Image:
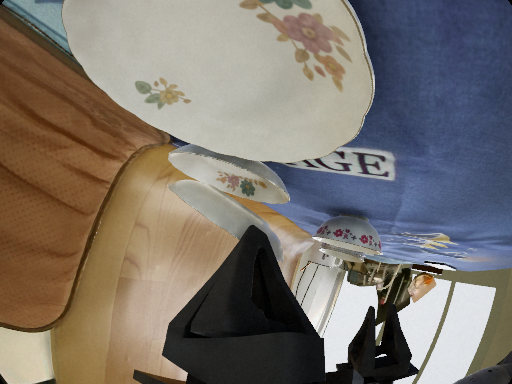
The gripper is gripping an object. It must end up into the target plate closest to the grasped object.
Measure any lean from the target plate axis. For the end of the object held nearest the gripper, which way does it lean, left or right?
left
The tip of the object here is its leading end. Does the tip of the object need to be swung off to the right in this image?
No.
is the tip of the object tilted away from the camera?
no
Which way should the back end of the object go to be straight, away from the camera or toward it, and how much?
Toward the camera, 4 degrees.
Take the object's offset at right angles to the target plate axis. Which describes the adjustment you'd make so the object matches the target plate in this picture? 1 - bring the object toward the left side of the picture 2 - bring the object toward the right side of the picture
1
